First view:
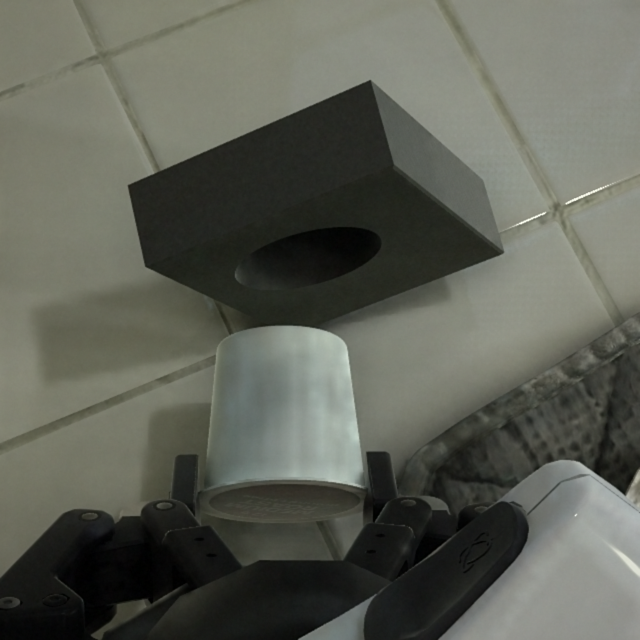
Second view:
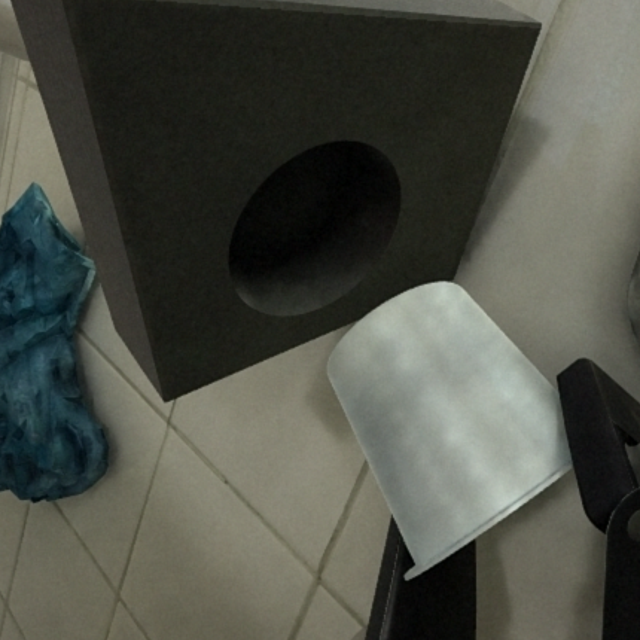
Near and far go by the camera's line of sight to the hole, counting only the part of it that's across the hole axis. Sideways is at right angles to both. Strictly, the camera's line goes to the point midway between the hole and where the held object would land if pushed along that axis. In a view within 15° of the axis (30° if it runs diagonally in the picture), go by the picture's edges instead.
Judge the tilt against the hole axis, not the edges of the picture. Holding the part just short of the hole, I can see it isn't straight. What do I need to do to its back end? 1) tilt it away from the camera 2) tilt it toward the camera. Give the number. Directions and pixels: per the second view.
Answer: 2
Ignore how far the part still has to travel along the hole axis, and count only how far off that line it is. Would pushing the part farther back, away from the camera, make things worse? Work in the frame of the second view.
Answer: Yes
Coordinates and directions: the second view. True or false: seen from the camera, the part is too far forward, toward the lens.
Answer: False
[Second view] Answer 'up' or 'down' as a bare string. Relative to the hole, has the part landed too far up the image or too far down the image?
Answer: down
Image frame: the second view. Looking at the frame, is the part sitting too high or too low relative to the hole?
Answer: Too low
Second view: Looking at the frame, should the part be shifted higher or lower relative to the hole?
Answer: Higher
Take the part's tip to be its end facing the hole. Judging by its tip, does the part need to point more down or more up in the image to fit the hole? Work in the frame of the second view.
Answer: down
